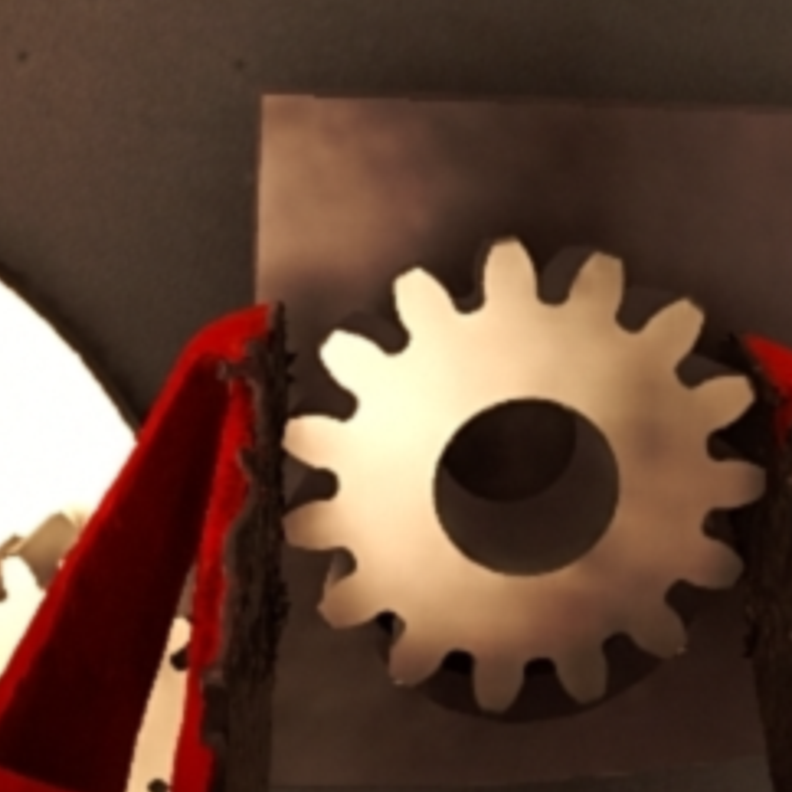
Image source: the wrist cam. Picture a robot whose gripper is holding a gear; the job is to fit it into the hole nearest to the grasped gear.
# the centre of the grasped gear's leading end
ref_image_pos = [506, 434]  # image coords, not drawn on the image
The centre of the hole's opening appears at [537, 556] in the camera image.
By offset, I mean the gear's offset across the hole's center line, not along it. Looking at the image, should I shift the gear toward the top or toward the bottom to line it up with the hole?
Shift it toward the bottom of the image.
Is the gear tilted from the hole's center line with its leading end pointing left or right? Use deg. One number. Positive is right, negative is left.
6
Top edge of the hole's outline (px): [539, 373]
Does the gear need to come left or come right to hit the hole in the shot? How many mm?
Right, 6 mm
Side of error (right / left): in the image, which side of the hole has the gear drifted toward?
Left
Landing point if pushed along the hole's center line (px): [486, 416]
